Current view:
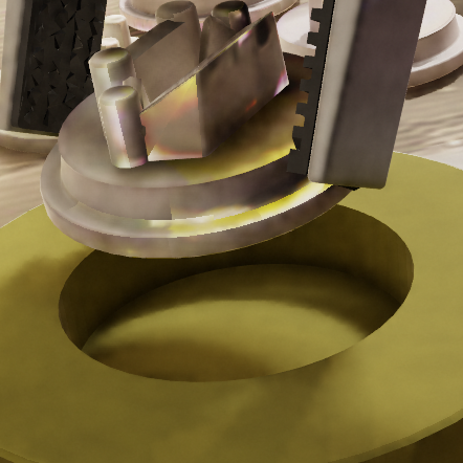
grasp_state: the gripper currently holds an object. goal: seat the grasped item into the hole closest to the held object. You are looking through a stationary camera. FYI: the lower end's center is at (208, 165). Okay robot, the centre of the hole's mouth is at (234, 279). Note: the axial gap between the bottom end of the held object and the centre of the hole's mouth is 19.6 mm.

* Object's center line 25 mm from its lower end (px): (184, 51)
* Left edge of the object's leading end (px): (44, 197)
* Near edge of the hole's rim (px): (249, 378)
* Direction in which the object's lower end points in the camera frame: [0.18, 0.80, 0.58]
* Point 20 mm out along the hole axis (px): (221, 189)
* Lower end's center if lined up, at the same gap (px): (221, 191)
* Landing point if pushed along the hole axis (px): (221, 251)
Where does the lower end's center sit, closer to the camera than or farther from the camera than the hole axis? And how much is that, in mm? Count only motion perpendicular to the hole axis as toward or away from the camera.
Farther, 12.5 mm
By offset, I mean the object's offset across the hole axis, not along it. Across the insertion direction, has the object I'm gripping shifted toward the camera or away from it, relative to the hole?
It has shifted away from the camera.
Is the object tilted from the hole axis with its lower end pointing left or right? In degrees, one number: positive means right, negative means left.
3
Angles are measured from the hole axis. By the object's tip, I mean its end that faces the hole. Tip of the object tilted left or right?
Right
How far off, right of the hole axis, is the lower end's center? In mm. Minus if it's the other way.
-1.8
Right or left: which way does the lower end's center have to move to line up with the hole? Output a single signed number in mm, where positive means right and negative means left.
1.8
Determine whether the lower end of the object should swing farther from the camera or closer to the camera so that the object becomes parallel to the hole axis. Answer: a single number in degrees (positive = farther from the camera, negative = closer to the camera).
-4
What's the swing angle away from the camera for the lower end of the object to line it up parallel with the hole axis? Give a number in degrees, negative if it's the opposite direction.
-4
